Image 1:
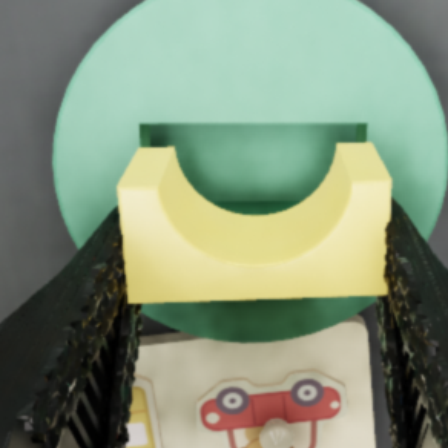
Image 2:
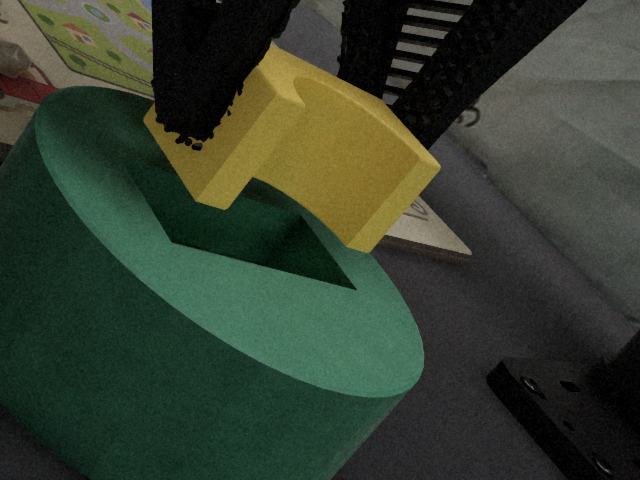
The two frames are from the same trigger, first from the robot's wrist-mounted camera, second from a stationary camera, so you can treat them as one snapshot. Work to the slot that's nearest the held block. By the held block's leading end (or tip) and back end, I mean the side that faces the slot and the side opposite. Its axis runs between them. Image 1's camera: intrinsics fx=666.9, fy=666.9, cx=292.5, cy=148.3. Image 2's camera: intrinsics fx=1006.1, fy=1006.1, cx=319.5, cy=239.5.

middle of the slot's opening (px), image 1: (254, 175)
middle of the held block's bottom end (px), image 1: (257, 195)
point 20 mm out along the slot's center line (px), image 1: (255, 205)
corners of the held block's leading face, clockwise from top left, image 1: (139, 146), (371, 141), (368, 241), (147, 247)
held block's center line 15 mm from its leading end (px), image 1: (257, 218)
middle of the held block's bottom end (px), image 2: (260, 192)
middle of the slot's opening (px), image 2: (244, 227)
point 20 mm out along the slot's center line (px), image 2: (294, 160)
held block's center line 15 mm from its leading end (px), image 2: (299, 142)
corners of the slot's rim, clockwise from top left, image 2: (119, 156), (301, 215), (357, 290), (171, 242)
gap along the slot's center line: 0.89 cm
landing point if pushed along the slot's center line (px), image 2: (239, 221)
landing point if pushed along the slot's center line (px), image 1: (257, 182)
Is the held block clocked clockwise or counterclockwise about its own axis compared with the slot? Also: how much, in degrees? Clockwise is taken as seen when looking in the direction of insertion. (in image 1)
counterclockwise, 1°
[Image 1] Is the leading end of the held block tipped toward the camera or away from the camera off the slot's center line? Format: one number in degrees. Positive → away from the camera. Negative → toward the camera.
1
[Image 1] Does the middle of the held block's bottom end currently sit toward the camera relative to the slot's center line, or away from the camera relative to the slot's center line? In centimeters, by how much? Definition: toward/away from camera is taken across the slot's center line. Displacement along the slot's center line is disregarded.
away, 0.20 cm
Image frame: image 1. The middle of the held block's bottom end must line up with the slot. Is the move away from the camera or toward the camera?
toward
